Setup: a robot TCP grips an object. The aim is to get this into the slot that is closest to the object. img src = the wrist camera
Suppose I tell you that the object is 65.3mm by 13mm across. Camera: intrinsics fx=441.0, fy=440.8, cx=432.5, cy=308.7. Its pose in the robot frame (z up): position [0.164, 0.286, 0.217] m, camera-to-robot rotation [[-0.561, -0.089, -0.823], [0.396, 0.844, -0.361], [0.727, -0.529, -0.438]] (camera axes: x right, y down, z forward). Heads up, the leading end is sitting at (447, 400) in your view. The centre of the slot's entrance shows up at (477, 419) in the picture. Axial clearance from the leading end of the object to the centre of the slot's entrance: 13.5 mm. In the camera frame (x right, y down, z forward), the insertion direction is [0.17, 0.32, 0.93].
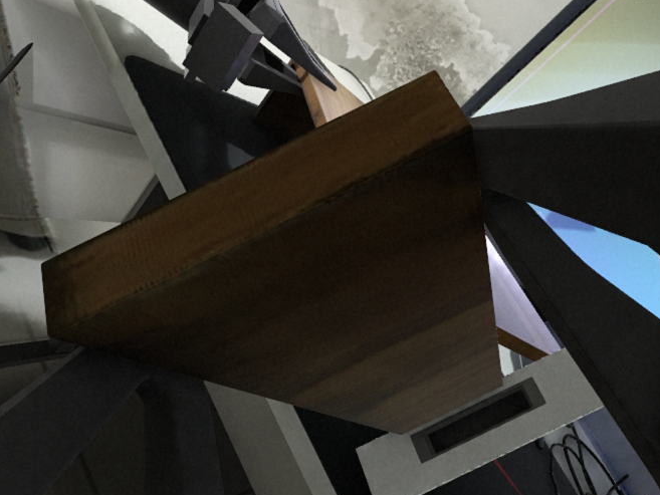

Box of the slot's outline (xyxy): [421, 384, 533, 455]
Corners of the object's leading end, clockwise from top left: (392, 414), (493, 365), (503, 385), (401, 435)
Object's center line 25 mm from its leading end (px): (440, 393)
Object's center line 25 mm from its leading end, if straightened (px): (441, 394)
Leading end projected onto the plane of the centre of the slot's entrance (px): (450, 403)
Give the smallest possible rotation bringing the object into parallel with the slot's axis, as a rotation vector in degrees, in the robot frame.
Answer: [0, 0, 1]
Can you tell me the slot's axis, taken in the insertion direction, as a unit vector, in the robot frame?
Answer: [-0.89, 0.00, -0.46]
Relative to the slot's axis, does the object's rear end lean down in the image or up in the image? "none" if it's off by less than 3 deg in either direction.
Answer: none
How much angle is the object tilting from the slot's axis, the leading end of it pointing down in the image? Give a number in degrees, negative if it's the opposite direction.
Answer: 1
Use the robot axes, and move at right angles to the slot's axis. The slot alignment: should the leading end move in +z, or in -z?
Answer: +z
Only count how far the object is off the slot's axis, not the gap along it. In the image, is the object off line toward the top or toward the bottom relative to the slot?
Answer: Toward the top
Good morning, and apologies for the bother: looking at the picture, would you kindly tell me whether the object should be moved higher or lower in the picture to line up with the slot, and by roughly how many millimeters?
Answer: Lower, by 10.0 mm
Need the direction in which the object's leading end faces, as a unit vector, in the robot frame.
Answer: [-0.89, 0.01, -0.46]
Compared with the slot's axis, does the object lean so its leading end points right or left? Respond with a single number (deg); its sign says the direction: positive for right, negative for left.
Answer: 0
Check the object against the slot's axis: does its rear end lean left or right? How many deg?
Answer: 0 deg
